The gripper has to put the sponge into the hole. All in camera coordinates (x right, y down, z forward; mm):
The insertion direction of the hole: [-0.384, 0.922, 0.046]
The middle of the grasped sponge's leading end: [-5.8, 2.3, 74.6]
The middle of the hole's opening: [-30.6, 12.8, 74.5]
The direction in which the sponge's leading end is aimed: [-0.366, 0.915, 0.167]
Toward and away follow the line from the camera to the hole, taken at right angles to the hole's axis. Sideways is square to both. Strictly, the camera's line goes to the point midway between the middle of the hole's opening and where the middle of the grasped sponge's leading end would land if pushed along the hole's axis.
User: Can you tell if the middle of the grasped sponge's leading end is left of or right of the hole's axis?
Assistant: right

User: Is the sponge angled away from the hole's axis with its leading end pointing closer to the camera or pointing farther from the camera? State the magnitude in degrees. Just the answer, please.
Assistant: farther, 7°

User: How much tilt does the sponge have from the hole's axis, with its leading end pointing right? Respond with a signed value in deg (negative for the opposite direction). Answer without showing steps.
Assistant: 2
